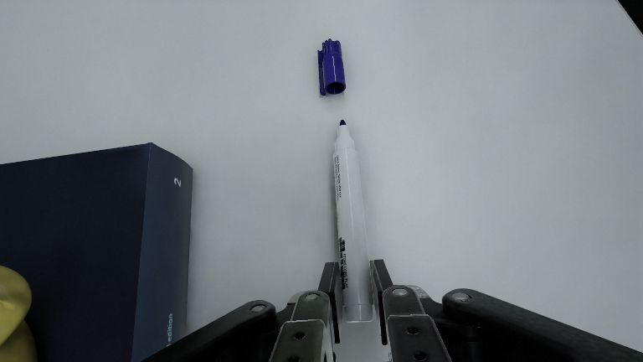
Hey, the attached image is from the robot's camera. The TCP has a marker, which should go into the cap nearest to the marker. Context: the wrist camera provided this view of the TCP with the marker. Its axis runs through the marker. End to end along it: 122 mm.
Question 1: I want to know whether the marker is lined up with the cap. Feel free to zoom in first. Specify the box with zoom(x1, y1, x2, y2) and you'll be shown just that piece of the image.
zoom(280, 70, 390, 180)
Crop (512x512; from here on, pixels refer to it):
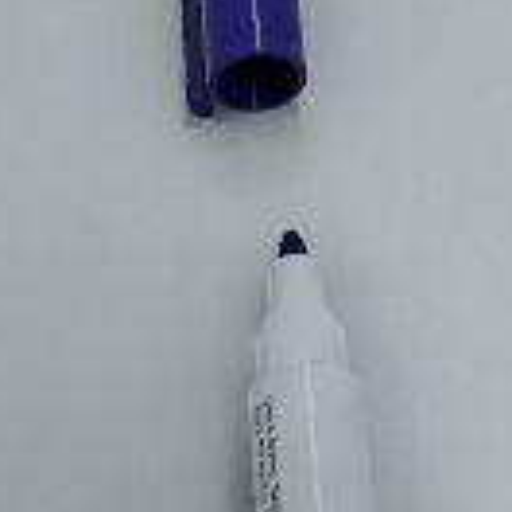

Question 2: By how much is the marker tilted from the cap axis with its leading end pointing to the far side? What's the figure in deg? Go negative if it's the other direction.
12

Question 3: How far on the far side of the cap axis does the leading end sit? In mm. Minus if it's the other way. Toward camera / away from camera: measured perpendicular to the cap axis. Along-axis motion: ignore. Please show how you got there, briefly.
Leading end at (290,231), cap at (257,83)
Gap along the axis ≈ 28.0 mm
Pushed straight in, it lands at (274,67)
Its miss has a component of 13.4 px to the near side
Scale that way ≈ 4.05 px/mm
Offset = 13.4 / 4.05 = 3.3 mm
Answer: -3.3
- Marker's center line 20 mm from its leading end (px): (300,342)
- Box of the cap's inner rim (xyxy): [215, 55, 299, 108]
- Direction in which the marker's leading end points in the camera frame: [-0.03, -0.87, 0.49]
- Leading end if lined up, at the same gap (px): (273,244)
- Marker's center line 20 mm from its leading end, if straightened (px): (303,357)
